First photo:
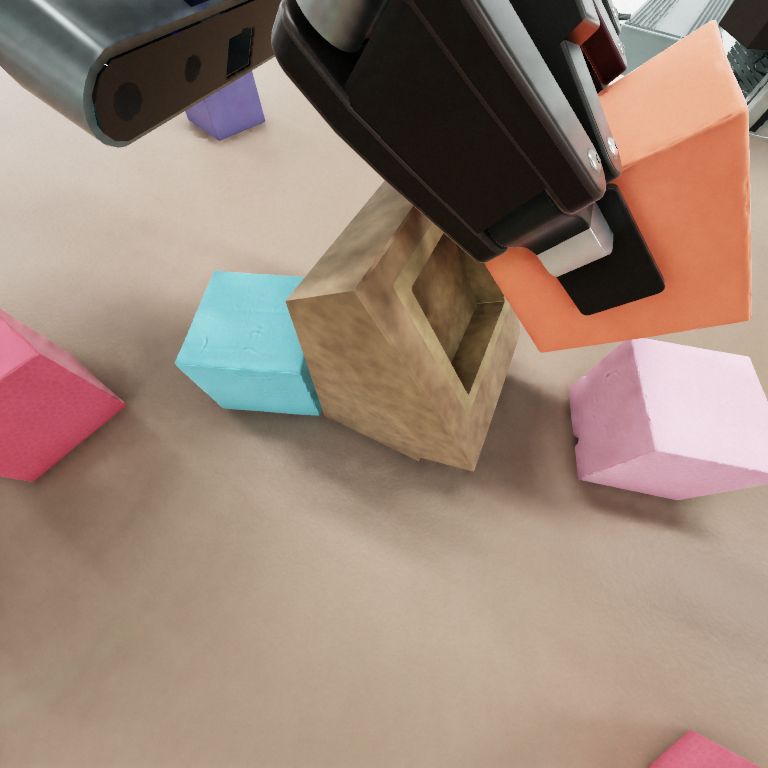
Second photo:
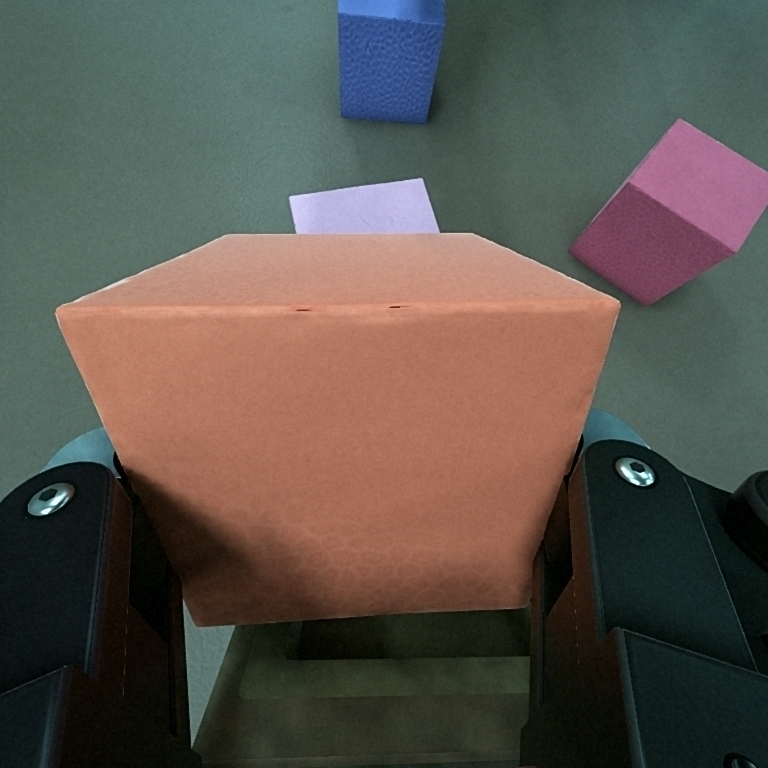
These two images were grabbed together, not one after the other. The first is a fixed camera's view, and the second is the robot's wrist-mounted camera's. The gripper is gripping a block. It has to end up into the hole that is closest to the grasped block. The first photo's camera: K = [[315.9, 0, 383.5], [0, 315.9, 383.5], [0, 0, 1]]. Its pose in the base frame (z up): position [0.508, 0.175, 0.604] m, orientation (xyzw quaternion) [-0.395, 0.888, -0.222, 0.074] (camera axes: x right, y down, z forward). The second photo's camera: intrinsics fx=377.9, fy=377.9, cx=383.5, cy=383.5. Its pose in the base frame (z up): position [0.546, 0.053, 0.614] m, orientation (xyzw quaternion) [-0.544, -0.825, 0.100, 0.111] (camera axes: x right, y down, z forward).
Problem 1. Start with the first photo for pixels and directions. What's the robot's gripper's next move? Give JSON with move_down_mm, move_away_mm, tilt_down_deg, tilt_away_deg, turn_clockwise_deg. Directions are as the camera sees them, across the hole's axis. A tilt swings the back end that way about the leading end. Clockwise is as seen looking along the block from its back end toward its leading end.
{"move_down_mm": 14.1, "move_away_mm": -11.8, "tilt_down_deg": 12, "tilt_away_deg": 4, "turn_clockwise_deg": 1}
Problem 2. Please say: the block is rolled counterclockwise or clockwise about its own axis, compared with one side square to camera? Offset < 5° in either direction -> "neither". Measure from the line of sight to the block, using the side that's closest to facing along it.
Counterclockwise
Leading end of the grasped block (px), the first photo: x=522, y=255
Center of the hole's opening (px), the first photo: x=469, y=296
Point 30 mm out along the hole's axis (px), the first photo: x=543, y=289
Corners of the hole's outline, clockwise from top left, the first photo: x=472, y=184, x=504, y=301, x=467, y=398, x=410, y=288
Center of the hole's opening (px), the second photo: x=423, y=546
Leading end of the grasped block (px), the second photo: x=363, y=498
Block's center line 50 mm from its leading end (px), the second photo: x=356, y=309
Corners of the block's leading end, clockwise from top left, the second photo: x=265, y=431, x=456, y=424, x=528, y=610, x=193, y=631
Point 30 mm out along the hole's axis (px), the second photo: x=432, y=452
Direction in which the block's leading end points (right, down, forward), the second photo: [0.00, 0.87, 0.49]
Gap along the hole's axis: 19 mm
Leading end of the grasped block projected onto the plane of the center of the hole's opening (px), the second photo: x=361, y=558
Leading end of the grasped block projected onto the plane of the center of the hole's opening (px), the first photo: x=478, y=262
